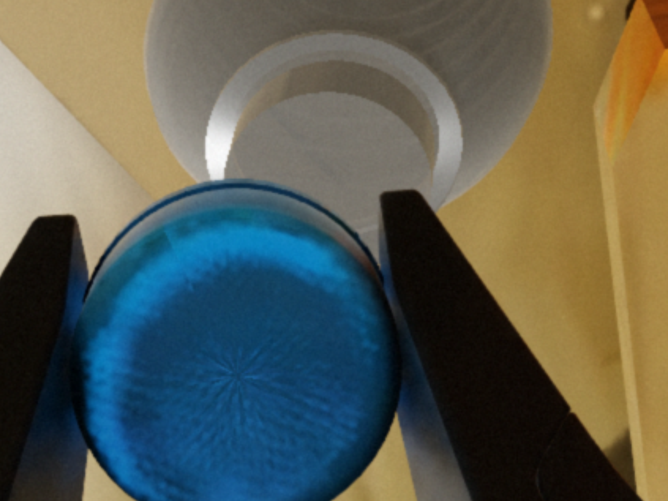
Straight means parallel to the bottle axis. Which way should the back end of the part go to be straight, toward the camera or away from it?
Away from the camera, by 19°.

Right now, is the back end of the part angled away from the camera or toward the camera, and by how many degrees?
Toward the camera, 19 degrees

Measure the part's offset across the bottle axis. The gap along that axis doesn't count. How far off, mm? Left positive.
8.7 mm

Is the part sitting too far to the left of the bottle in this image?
Yes

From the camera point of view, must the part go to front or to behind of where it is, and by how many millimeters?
To behind, 2.6 mm

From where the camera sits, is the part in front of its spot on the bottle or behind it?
in front

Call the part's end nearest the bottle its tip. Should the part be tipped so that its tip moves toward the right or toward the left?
Its tip should move toward the right.
